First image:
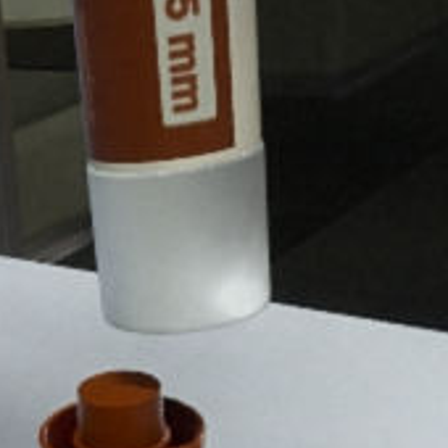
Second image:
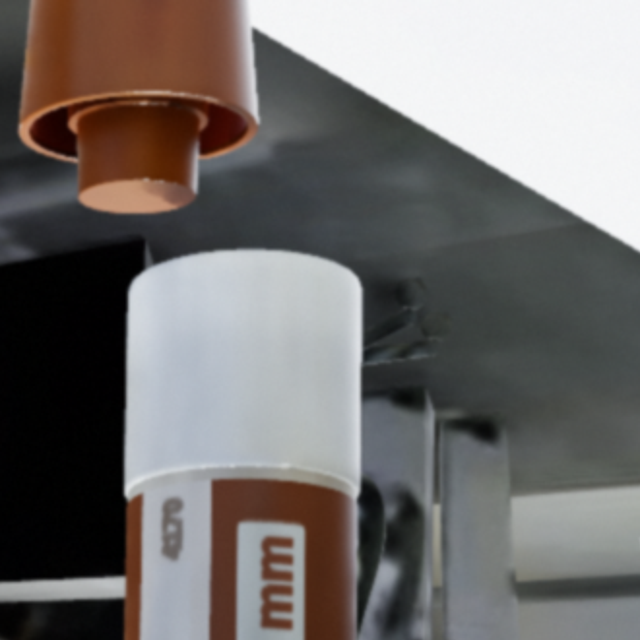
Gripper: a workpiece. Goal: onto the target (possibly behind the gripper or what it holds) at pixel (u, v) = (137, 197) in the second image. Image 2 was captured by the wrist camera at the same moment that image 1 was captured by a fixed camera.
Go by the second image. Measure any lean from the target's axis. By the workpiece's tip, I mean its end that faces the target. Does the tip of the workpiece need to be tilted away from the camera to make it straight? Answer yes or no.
no
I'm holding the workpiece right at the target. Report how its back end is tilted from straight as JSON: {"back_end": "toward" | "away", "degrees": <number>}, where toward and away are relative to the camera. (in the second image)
{"back_end": "toward", "degrees": 5.5}
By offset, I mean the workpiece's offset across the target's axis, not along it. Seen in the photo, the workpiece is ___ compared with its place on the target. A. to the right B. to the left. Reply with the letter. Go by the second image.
A
